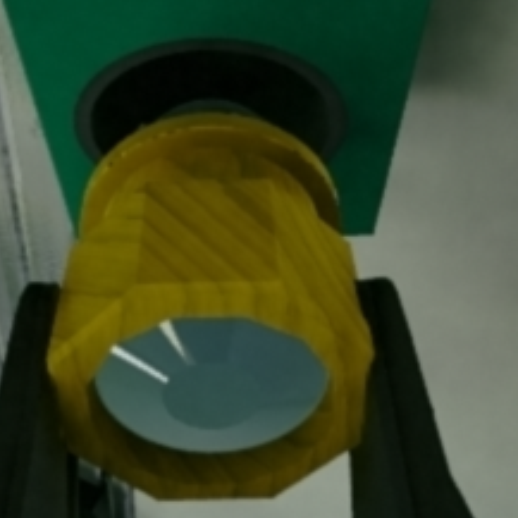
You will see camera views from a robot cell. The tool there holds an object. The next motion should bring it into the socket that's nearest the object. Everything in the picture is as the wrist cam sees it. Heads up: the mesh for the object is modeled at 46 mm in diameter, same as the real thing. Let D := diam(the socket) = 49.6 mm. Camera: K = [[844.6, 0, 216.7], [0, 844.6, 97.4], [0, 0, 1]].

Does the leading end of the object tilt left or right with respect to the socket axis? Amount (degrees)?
0 deg
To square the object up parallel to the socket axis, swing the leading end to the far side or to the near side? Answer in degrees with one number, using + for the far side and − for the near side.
-21
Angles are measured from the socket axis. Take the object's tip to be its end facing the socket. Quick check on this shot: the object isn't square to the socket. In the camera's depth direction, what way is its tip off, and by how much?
Away from the camera, 21°
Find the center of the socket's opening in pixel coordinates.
[210, 130]
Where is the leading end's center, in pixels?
[210, 153]
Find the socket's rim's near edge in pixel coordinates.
[211, 49]
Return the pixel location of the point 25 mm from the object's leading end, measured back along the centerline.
[210, 234]
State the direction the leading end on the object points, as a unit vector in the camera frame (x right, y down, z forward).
[-0.01, -0.51, 0.86]
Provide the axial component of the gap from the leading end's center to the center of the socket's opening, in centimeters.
0.6
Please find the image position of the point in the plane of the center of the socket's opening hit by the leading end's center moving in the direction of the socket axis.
[210, 130]
